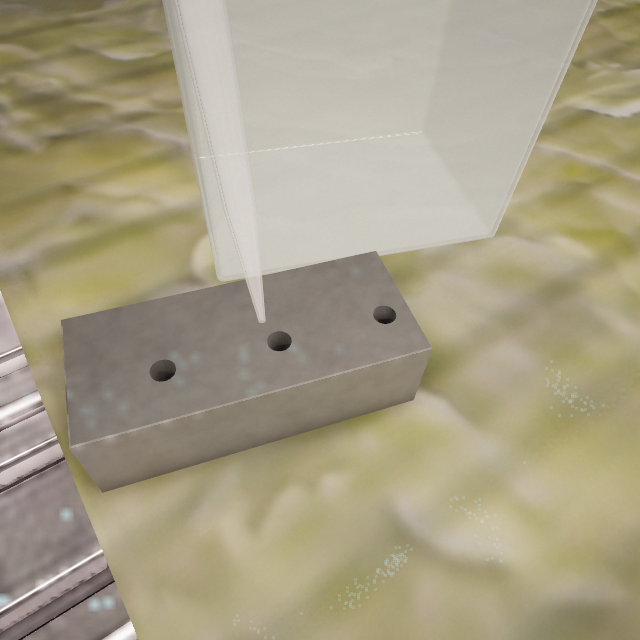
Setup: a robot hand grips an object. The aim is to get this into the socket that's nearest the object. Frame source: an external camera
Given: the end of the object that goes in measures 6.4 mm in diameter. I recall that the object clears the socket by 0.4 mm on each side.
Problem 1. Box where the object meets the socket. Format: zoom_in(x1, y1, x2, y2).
zoom_in(180, 220, 330, 370)
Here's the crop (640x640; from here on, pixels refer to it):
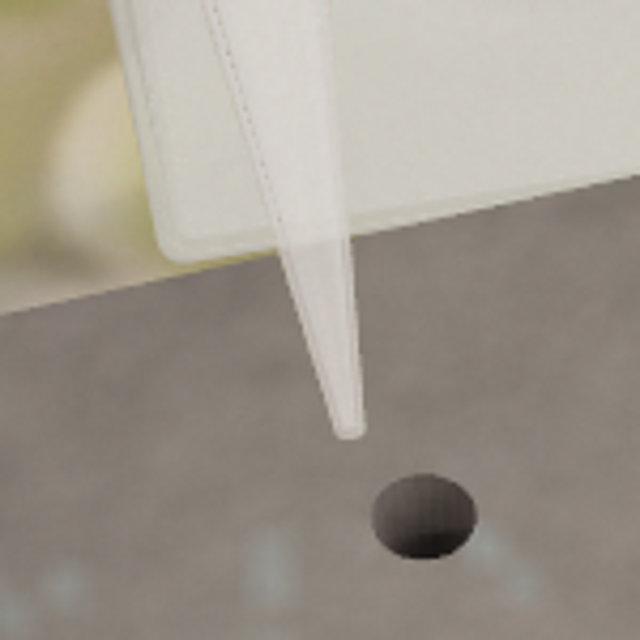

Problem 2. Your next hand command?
Swing the object's upper end 6 deg right and 16 deg to the near side, pivoting on its leading end. Move the object 4.7 mm right and 7.3 mm to the near side. Then guide it straight in.

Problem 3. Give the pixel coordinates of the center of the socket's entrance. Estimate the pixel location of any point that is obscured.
(423, 516)

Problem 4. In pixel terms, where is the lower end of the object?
(350, 431)

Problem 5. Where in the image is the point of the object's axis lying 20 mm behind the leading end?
(301, 180)

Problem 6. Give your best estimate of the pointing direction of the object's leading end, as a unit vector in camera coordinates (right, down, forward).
[0.09, 0.80, 0.59]

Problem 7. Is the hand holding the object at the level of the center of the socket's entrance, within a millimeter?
Yes

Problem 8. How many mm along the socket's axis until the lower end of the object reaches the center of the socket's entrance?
0.3 mm

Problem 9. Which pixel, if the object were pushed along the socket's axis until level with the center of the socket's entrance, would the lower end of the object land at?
(350, 434)

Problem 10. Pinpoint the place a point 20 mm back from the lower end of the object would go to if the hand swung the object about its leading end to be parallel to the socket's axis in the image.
(337, 232)
